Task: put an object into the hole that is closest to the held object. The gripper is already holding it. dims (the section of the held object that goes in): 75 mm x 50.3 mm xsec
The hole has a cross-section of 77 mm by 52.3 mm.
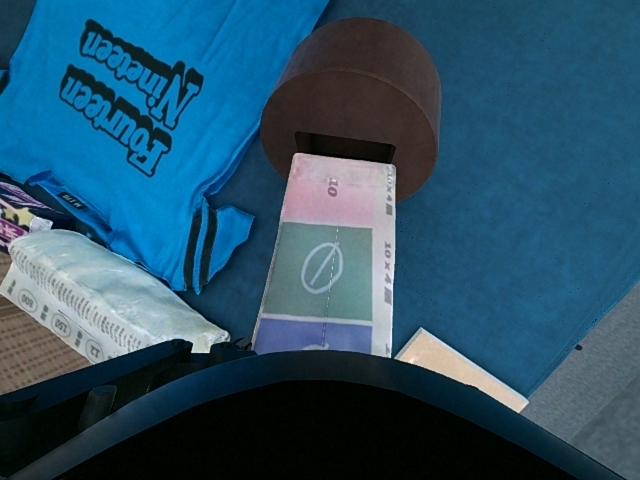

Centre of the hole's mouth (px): (342, 163)
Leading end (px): (341, 177)
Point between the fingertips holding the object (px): (317, 358)
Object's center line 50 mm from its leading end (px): (334, 233)
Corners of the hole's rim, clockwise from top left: (293, 130), (397, 144), (382, 190), (302, 176)
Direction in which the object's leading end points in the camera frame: [0.13, -0.92, 0.36]
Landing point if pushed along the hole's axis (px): (344, 164)
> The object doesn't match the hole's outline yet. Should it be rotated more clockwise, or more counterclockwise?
It should be rotated more counterclockwise.
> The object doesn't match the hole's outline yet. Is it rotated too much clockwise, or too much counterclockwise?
It's rotated too much clockwise.
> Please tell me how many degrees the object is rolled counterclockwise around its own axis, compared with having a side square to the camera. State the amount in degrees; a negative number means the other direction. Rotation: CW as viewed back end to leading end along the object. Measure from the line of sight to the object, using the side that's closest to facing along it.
-3
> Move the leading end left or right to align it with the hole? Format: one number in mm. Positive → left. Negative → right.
+2
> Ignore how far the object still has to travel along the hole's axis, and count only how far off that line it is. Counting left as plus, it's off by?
-2 mm
